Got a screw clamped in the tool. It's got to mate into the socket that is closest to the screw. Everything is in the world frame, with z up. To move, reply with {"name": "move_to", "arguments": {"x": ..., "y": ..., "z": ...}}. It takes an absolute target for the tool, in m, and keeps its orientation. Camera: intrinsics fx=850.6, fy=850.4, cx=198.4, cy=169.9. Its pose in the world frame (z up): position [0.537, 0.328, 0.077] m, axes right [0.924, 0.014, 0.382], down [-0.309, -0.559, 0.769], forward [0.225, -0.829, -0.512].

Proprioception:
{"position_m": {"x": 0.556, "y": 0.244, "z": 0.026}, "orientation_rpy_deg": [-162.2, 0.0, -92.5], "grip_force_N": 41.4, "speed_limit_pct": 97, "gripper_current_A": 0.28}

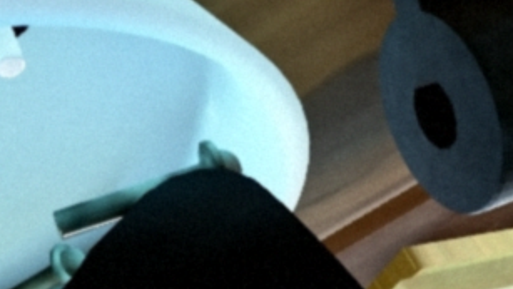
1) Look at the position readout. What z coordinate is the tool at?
0.026 m
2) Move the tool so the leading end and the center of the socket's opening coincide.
{"name": "move_to", "arguments": {"x": 0.583, "y": 0.243, "z": 0.027}}
